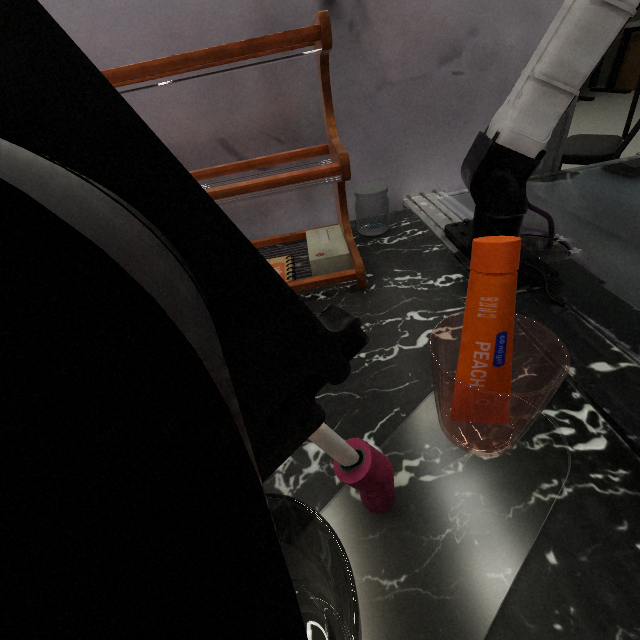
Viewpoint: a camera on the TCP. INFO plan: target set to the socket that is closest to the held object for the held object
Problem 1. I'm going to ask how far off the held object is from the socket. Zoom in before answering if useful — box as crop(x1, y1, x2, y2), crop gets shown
crop(300, 400, 400, 500)
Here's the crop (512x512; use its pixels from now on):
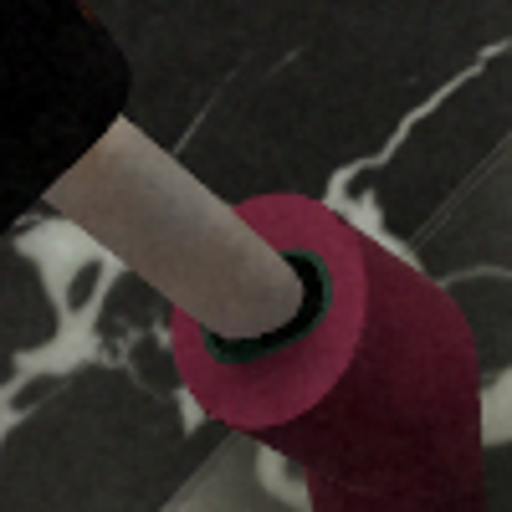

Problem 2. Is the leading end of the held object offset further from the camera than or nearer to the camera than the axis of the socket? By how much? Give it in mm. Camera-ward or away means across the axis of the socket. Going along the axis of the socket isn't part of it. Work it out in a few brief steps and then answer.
Leading end at [274, 319], socket at [264, 305]
Gap along the axis ≈ 2.3 mm
Pushed straight in, it lands at [284, 325]
Its miss has a component of 26.3 px nearer to the camera
Scale that way ≈ 6.81 px/mm
Offset = 26.3 / 6.81 = 3.9 mm
Final answer: nearer, 3.9 mm

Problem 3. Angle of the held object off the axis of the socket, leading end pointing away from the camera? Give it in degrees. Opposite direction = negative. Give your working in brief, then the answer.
If it were straight, the held object would be seen about 35° from end-on
It's seen about 41° from end-on
Its tail end leans 41 - 35 = 6° further from the camera, so its leading end points nearer to the camera
Final answer: -6
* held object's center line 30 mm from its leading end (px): [135, 201]
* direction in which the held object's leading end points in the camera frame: [0.58, 0.66, 0.47]
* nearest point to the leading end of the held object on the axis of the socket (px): [255, 300]
